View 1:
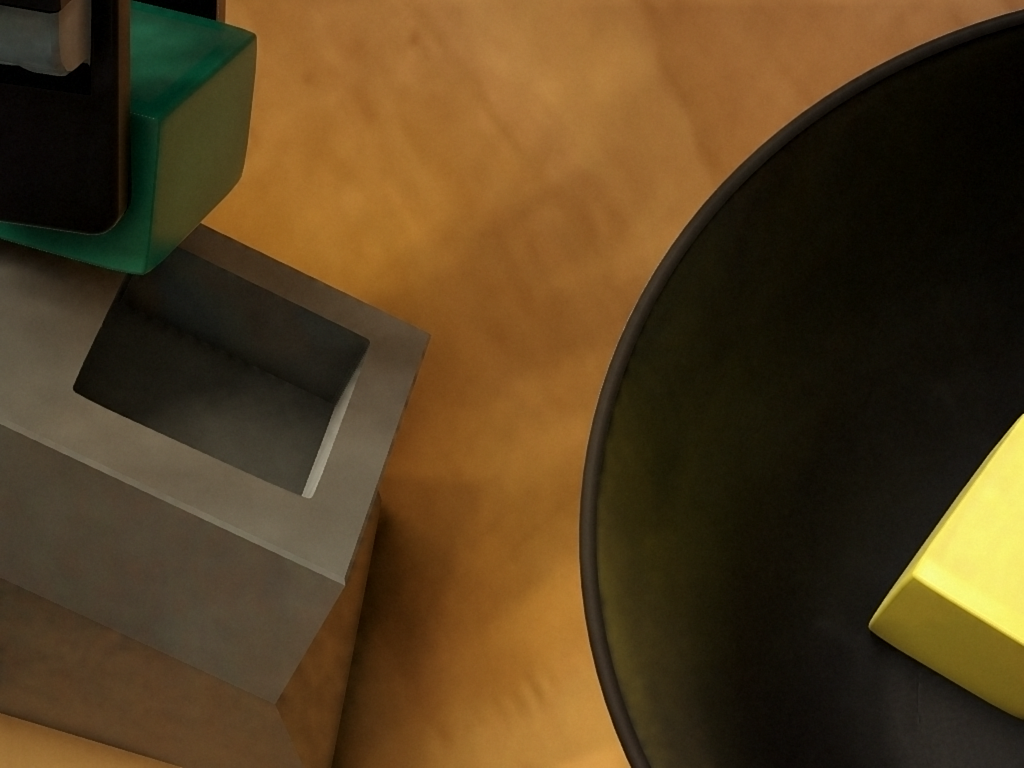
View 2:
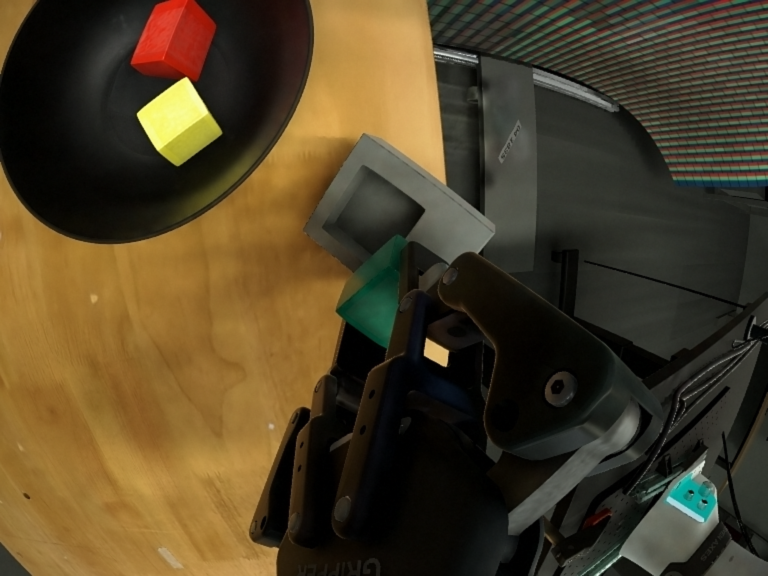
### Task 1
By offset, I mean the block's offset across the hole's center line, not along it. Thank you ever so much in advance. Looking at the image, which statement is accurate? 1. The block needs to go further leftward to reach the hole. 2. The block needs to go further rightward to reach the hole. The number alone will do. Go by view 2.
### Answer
1
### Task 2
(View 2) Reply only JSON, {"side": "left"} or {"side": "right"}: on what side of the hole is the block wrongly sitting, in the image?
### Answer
{"side": "right"}
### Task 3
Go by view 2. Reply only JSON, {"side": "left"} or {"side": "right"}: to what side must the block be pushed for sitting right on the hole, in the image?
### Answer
{"side": "left"}
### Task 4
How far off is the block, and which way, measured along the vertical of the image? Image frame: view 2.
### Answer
26 mm toward the bottom
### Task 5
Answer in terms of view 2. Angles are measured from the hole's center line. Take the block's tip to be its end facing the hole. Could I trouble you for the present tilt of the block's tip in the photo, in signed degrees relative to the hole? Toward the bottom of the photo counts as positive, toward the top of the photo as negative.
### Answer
-16°
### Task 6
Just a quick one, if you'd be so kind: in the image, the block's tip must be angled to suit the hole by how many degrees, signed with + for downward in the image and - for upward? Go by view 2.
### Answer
+16°
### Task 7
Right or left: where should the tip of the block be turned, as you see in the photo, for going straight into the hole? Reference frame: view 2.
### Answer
right
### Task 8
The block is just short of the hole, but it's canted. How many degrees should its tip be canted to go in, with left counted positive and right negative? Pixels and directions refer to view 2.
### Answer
-11°
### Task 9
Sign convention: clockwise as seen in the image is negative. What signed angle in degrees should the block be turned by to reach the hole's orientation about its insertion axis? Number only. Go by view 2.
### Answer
11
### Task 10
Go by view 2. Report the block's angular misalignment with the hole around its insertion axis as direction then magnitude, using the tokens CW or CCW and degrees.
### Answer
CW 11
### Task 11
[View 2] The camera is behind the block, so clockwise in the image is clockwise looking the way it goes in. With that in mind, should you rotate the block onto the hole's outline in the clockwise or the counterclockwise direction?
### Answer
Rotate it in the counterclockwise direction.
